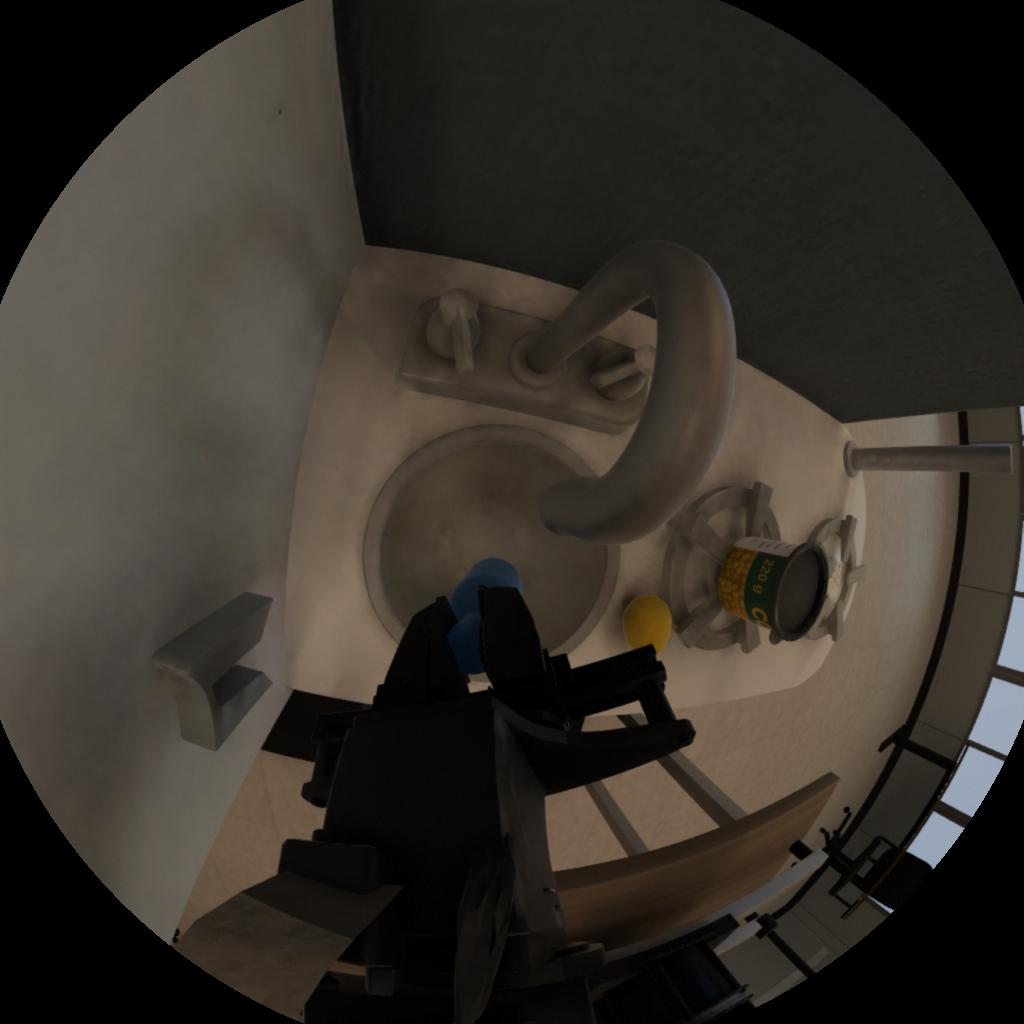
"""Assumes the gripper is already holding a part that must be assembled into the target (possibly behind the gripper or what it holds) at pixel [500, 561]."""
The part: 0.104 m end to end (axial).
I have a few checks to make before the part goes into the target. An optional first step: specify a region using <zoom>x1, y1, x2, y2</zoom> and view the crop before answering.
<zoom>310, 390, 750, 830</zoom>
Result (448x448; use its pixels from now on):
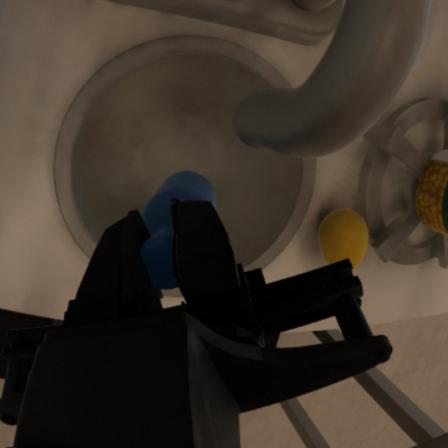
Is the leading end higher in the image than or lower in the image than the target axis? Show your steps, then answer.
Leading end at [187, 199], target at [193, 174]
Gap along the axis ≈ 7.1 mm
Pushed straight in, it lands at [184, 195]
Its miss has a component of 20.8 px toward the bottom of the picture
Scale that way ≈ 1.68 px/mm
Offset = 20.8 / 1.68 = 12.4 mm
=> lower
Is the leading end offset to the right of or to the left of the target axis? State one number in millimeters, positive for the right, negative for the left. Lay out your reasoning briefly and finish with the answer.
Leading end at [187, 199], target at [193, 174]
Gap along the axis ≈ 7.1 mm
Pushed straight in, it lands at [184, 195]
Its miss has a component of 8.9 px to the left
Scale that way ≈ 1.71 px/mm
Offset = 8.9 / 1.71 = 5.2 mm
=> -5.2
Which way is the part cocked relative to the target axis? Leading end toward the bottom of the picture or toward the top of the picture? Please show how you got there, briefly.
Leading end at [187, 199]
50 mm back along its center line: [179, 220]
If it were straight, that would be at [206, 227]
The difference has a component of 7.1 px toward the top of the picture
At about 2.15 px/mm, that's 7.1 / 2.15 = 3.3 mm
Its rear end leans asin(3.3 / 50) = 4° that way, so its leading end points toward the bottom of the picture
=> down
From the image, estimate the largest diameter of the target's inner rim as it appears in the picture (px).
235
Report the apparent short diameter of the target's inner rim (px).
227
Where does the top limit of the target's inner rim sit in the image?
[193, 52]
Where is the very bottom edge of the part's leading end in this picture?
[187, 226]
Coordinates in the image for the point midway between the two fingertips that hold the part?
[164, 226]
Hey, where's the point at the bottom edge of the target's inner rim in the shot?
[194, 283]
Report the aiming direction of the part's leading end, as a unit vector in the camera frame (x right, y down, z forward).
[0.02, 0.00, 1.00]
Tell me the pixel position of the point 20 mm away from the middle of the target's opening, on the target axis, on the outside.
[200, 182]
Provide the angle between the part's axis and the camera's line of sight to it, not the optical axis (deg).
12
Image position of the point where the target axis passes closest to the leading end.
[196, 177]
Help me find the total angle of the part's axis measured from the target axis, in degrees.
14
